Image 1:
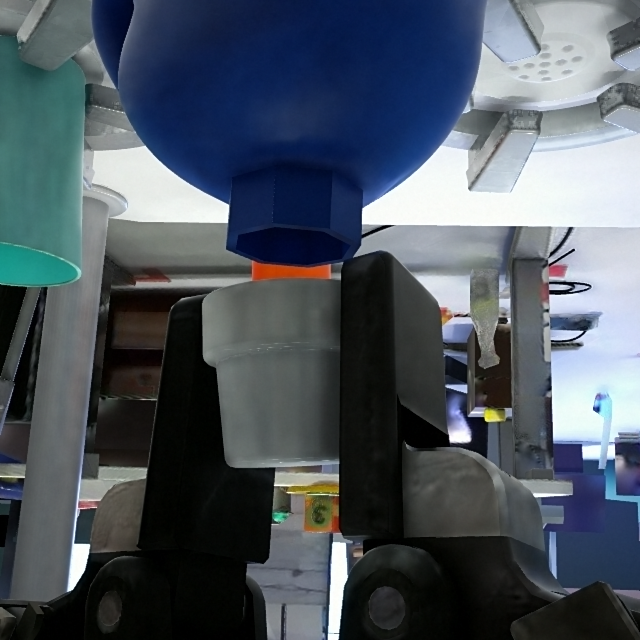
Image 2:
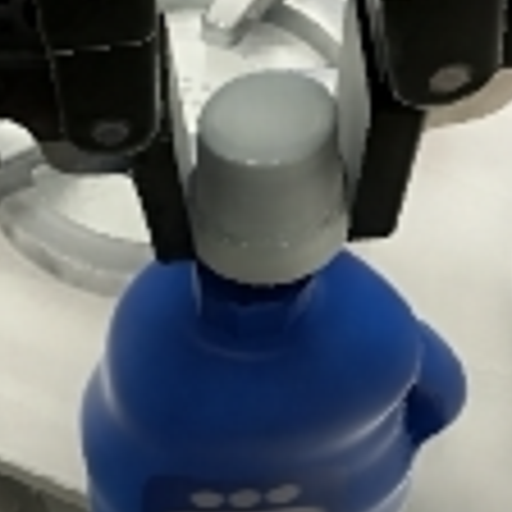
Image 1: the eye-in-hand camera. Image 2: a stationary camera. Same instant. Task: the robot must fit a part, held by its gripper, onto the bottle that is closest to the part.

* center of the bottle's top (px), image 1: (292, 247)
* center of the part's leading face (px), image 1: (289, 298)
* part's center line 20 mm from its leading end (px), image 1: (293, 438)
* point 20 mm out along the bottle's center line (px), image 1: (285, 387)
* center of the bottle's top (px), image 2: (252, 263)
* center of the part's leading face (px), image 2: (267, 223)
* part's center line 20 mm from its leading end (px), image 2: (268, 132)
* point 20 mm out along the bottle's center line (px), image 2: (260, 185)
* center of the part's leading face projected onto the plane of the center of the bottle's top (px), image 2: (264, 246)
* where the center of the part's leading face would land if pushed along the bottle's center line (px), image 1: (291, 256)
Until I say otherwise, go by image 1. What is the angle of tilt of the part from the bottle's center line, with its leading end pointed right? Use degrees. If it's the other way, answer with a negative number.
-4
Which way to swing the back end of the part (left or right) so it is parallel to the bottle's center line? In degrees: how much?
left, 4°
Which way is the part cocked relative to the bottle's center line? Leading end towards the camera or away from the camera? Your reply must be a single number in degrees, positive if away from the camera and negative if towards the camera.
-1
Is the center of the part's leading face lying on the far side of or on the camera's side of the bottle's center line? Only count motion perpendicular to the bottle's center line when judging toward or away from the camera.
far side
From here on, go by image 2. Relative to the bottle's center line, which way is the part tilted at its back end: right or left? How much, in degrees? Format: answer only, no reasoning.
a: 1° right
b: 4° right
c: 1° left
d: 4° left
d
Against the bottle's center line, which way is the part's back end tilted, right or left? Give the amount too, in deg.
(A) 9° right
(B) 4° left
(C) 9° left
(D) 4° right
B
